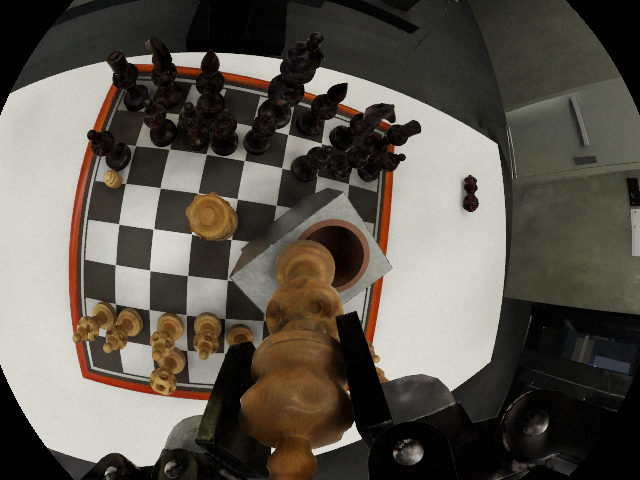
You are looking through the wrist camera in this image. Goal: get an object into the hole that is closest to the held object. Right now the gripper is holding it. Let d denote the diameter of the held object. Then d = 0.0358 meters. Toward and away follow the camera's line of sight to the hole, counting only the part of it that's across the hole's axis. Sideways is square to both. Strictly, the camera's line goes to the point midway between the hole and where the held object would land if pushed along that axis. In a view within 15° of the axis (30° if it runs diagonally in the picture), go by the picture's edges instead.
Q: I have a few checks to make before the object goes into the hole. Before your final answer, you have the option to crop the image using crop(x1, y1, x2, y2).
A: crop(100, 110, 470, 480)
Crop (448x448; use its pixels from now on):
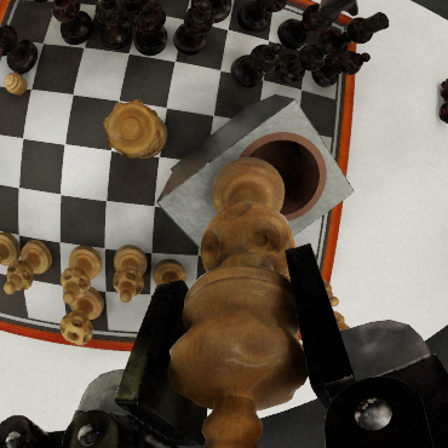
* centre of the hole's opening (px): (281, 179)
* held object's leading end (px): (248, 191)
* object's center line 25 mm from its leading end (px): (248, 213)
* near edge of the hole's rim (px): (267, 143)
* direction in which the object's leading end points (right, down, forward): [-0.07, -0.26, 0.96]
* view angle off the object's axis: 22.0 deg
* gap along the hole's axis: 2.5 mm
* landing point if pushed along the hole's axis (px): (247, 189)
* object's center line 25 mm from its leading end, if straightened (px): (253, 212)
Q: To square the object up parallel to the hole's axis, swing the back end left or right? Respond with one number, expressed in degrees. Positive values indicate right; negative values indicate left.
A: 4.5
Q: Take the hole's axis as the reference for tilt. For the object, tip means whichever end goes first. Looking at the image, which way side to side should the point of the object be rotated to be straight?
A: Left
